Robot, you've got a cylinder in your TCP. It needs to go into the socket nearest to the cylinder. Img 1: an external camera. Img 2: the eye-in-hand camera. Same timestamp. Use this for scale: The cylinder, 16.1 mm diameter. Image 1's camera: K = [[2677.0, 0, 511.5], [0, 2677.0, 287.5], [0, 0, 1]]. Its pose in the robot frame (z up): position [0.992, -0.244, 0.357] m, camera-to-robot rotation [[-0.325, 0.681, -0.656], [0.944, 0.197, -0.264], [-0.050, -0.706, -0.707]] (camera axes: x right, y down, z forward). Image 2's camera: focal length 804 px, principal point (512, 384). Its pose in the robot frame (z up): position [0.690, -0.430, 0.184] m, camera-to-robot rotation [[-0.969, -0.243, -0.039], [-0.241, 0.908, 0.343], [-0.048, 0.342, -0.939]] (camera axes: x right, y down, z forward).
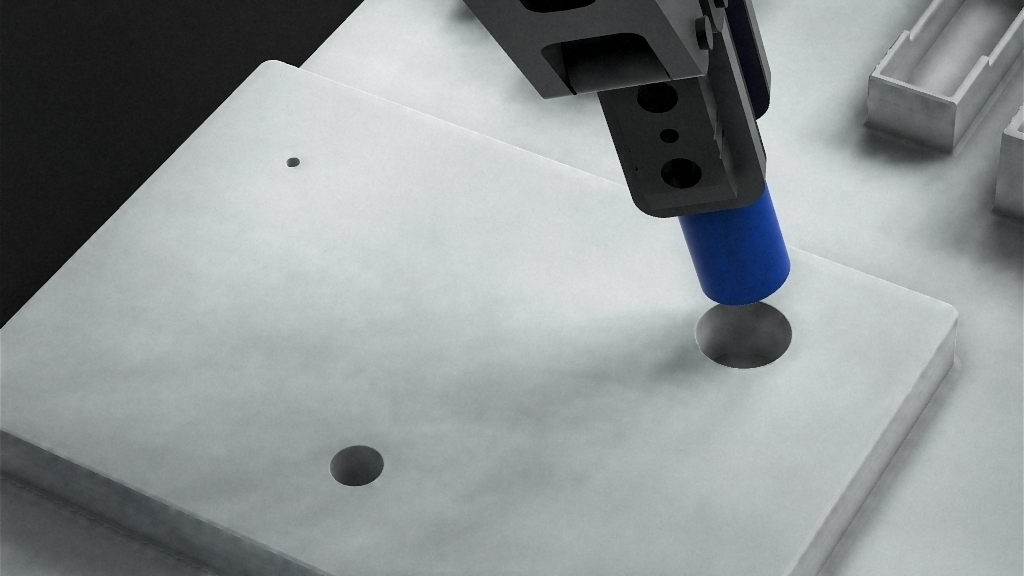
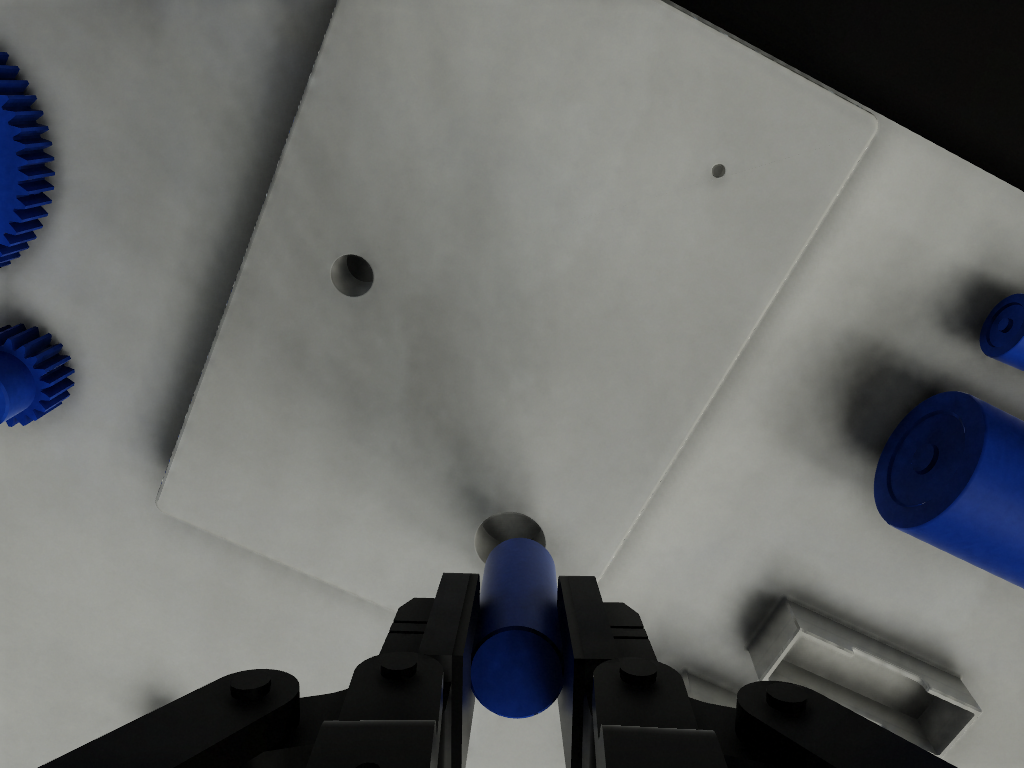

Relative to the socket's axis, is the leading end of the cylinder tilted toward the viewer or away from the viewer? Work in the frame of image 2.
away

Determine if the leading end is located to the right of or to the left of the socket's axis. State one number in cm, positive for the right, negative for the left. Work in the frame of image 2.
0.28

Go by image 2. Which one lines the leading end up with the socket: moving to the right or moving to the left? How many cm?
0.28 cm left
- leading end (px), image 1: (745, 274)
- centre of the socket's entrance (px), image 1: (743, 333)
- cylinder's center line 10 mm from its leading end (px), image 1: (732, 233)
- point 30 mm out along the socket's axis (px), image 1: (745, 209)
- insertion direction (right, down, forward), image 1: [0.05, 0.71, 0.71]
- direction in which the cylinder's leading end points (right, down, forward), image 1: [0.28, 0.71, 0.65]
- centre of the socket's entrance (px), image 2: (510, 543)
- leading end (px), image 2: (519, 571)
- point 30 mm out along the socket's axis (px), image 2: (502, 620)
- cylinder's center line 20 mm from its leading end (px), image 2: (518, 605)
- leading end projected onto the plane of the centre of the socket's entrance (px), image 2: (521, 544)
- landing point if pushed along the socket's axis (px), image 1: (744, 321)
